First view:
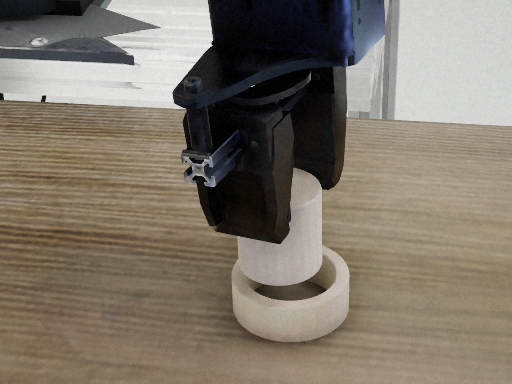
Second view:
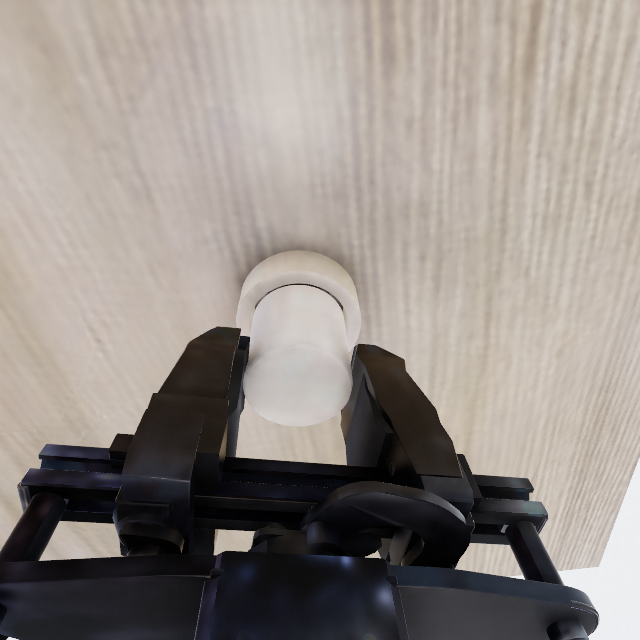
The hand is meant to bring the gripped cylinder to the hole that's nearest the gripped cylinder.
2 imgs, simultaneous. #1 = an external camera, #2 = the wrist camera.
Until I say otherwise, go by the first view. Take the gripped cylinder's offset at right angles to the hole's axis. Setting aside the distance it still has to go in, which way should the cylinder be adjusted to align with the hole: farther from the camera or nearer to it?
Nearer
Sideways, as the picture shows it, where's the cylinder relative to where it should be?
Too far left
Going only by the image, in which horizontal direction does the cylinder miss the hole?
Leftward
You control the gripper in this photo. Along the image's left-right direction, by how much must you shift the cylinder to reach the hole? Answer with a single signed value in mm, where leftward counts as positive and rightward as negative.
-3.4 mm
